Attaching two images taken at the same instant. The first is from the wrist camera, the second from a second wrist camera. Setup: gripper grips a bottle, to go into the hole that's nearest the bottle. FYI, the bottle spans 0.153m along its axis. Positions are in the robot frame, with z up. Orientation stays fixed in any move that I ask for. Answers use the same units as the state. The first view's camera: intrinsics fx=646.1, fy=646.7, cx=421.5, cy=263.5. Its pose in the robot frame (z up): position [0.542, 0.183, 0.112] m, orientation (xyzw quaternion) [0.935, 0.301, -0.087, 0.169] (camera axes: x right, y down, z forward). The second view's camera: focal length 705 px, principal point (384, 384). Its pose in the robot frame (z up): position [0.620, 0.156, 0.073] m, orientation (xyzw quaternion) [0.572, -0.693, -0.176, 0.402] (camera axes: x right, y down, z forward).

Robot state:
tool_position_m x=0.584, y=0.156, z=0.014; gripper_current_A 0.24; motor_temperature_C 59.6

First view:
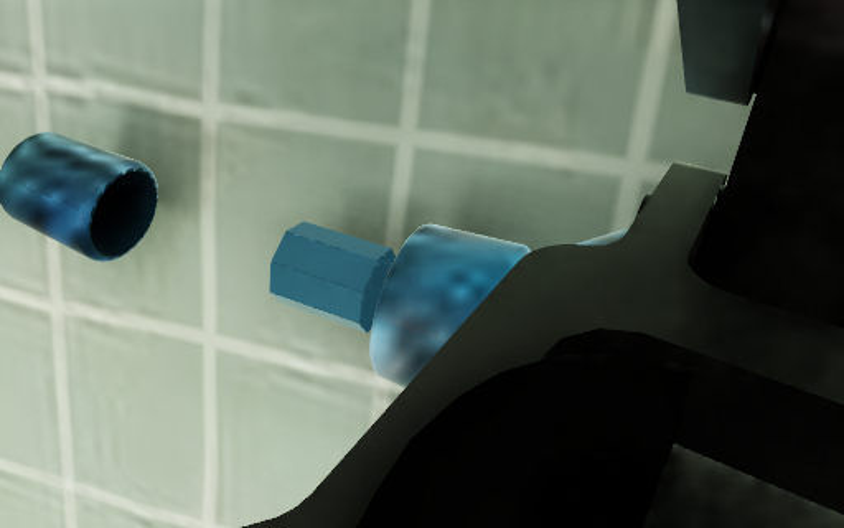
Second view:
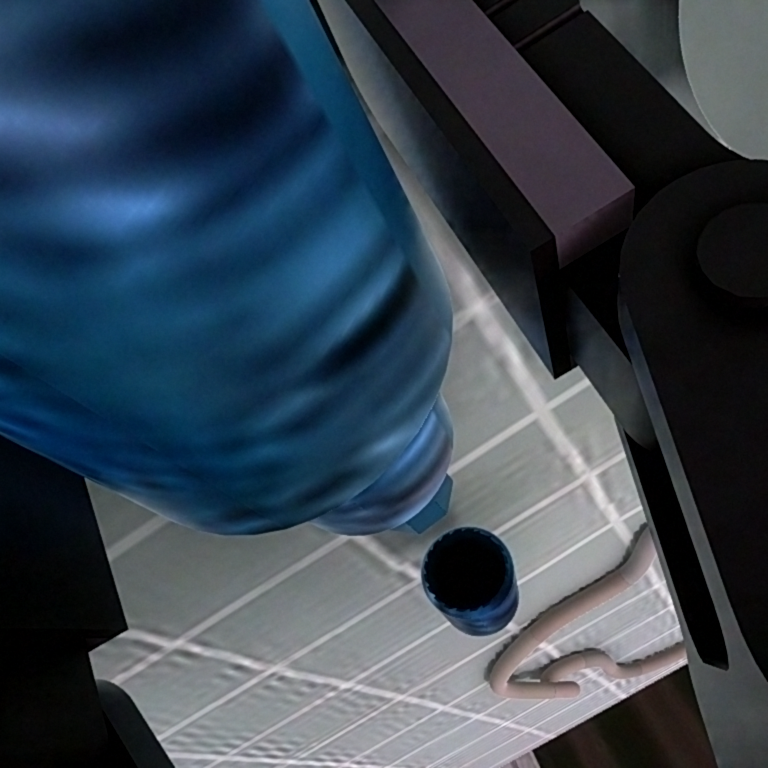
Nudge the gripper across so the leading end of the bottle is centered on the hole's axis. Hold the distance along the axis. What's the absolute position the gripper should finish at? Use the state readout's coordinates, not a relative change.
x=0.585, y=0.154, z=0.018
